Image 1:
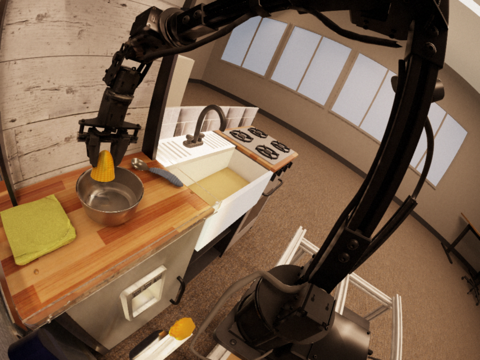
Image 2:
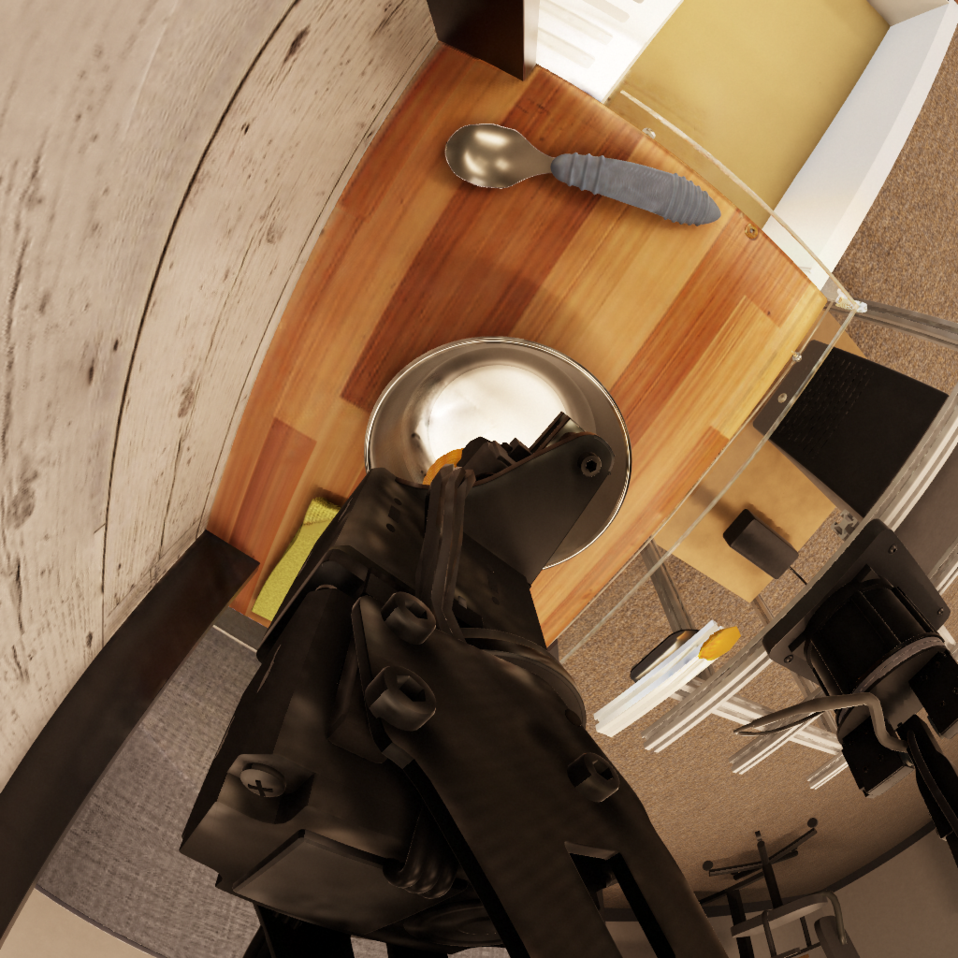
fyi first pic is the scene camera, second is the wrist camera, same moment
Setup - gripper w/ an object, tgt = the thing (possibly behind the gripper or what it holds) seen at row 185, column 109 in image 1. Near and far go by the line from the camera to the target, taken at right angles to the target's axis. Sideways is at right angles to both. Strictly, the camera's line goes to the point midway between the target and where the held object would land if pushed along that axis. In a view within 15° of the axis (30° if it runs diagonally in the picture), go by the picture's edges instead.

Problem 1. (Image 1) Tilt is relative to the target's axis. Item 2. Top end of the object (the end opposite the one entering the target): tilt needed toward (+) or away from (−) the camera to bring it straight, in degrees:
11°
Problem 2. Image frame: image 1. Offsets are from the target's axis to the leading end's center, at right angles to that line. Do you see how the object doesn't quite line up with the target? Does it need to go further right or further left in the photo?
It needs to go further right.
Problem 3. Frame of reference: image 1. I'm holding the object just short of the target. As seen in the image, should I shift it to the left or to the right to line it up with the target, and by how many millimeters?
To the right, 12 mm
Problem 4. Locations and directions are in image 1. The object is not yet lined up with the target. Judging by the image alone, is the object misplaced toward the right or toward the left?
Toward the left
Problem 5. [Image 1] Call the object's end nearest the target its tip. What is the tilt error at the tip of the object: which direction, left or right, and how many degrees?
Left, 6°
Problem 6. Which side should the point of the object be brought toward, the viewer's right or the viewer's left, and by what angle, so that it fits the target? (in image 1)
The viewer's right, 6°
